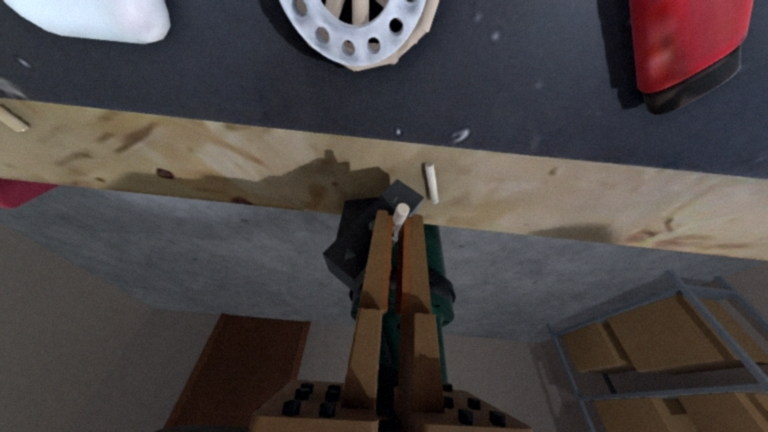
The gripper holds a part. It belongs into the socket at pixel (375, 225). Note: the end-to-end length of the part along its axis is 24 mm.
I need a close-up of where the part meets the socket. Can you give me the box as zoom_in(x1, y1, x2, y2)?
zoom_in(340, 160, 440, 260)
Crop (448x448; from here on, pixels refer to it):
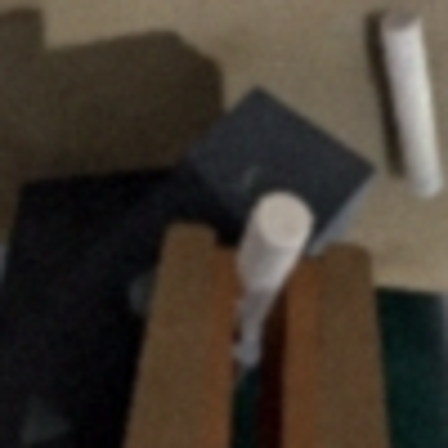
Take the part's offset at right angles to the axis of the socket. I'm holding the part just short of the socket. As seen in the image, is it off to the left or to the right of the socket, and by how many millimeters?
To the right, 8 mm
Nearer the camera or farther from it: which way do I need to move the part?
Farther from it.
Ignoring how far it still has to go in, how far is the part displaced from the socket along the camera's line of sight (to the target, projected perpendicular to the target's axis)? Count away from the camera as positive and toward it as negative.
-1 mm
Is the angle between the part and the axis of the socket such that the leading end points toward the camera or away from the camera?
Away
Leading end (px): (238, 321)
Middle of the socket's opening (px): (159, 295)
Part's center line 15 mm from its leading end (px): (264, 261)
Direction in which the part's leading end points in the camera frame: [-0.11, 0.41, 0.90]
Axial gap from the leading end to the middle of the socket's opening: 0.001 m
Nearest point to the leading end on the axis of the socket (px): (159, 292)
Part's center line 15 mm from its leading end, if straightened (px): (264, 248)
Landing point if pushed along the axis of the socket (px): (237, 324)
